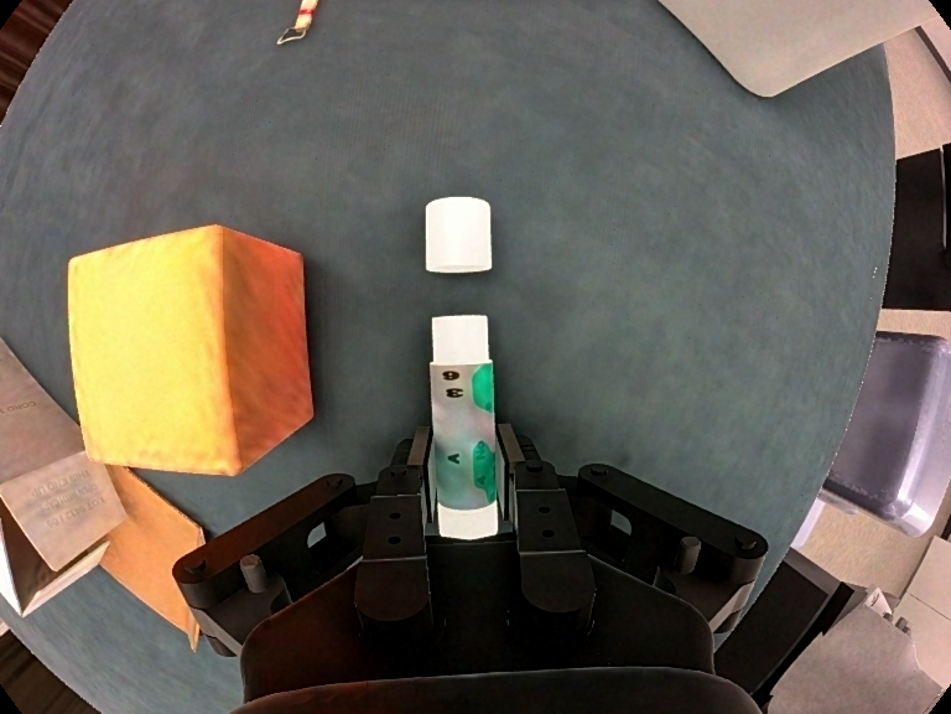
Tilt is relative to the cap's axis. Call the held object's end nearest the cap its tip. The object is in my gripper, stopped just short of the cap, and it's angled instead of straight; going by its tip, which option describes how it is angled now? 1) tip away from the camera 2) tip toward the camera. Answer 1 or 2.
1
